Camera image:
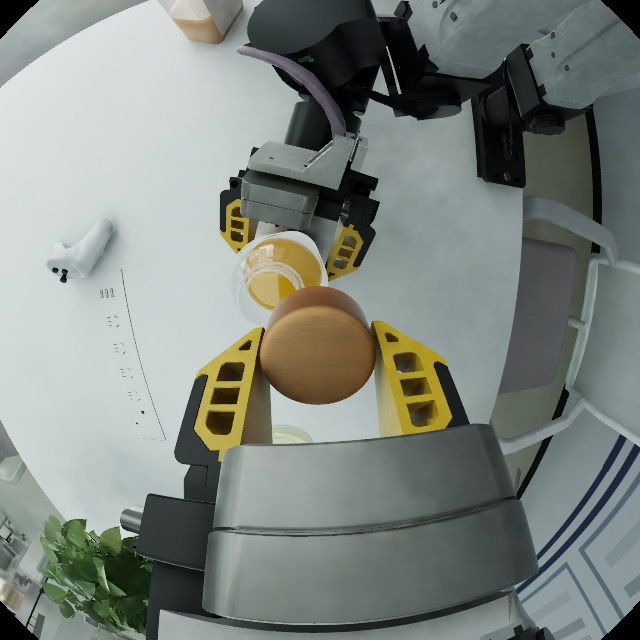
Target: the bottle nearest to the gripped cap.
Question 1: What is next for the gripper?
Tilt the gripped cap's tail end 7.8° to the near side, pivoting on its leading end. Move the gripped cap 0.027 m left and 0.009 m to the near side. Then slide it straight on.
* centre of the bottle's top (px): (268, 301)
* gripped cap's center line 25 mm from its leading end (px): (318, 360)
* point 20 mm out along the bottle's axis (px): (263, 312)
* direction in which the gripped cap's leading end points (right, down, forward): [-0.02, -0.44, 0.90]
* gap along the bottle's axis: 0.009 m
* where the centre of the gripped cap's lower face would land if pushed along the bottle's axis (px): (316, 326)
